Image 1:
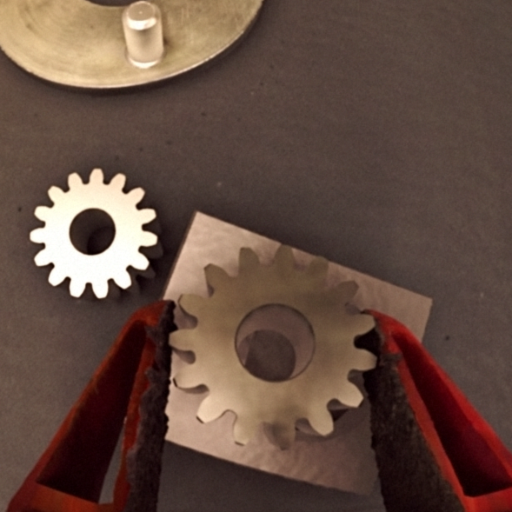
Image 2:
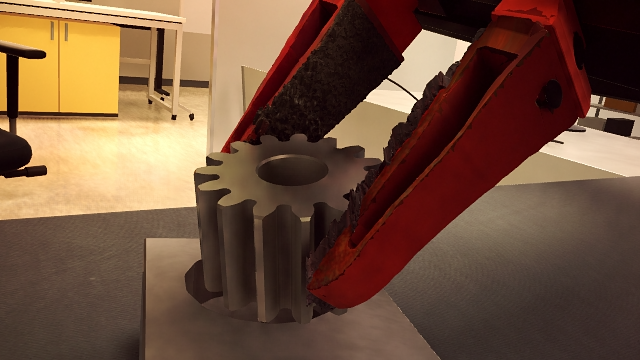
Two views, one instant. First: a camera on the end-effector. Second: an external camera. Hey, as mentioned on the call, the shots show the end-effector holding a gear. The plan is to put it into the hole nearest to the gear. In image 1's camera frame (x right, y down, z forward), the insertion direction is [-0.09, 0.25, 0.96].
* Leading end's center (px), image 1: [265, 359]
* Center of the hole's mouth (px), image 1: [319, 370]
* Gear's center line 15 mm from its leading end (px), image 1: [270, 350]
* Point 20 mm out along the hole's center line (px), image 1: [342, 376]
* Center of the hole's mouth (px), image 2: [265, 281]
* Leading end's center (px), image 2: [292, 265]
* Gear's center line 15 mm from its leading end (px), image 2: [292, 210]
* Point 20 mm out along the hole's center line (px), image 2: [272, 213]
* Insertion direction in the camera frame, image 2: [-0.13, 0.95, 0.27]
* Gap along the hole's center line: 13.8 mm
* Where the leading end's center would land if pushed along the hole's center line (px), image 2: [286, 316]
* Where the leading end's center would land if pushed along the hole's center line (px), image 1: [257, 355]
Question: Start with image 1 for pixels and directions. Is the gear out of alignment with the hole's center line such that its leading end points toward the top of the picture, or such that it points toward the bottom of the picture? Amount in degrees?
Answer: Down, 11°
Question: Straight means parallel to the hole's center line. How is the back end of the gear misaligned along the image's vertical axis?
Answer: Tilted up
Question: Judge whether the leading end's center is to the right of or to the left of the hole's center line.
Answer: Left
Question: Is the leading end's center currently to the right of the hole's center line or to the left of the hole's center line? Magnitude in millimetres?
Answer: Left, 18.0 mm
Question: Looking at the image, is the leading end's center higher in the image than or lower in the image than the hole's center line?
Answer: Higher
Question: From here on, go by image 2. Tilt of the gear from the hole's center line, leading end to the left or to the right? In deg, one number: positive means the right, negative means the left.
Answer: +6
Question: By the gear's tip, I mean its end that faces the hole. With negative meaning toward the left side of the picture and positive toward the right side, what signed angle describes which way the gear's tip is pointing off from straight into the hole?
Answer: +6°
